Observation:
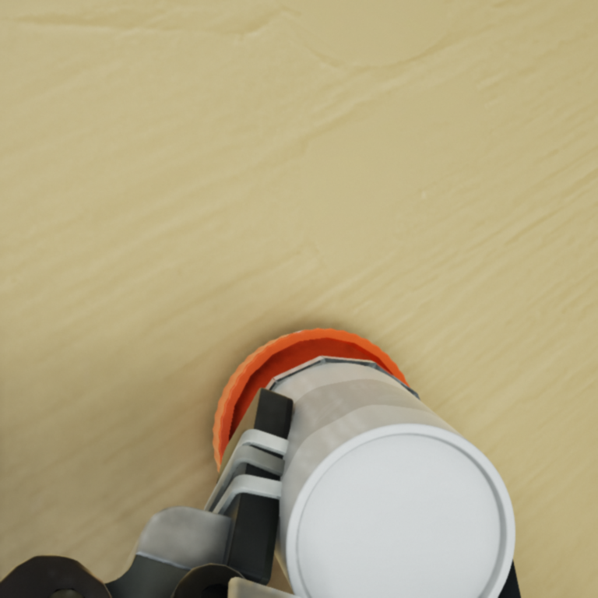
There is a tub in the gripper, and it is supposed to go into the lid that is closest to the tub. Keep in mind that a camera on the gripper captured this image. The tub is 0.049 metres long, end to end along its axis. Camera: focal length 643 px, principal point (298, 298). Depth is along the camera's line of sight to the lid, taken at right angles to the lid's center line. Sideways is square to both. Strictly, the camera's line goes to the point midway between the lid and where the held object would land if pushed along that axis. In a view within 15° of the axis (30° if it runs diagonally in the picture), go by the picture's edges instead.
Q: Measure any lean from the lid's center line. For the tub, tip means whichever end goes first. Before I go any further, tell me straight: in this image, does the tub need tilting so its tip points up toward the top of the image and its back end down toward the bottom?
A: No
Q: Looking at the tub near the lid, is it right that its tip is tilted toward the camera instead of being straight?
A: No
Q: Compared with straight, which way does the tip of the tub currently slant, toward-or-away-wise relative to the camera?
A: Away from the camera
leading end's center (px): (334, 454)
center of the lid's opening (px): (324, 436)
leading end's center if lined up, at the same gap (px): (336, 440)
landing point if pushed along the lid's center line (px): (323, 449)
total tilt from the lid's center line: 12°
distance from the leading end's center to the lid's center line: 3 mm
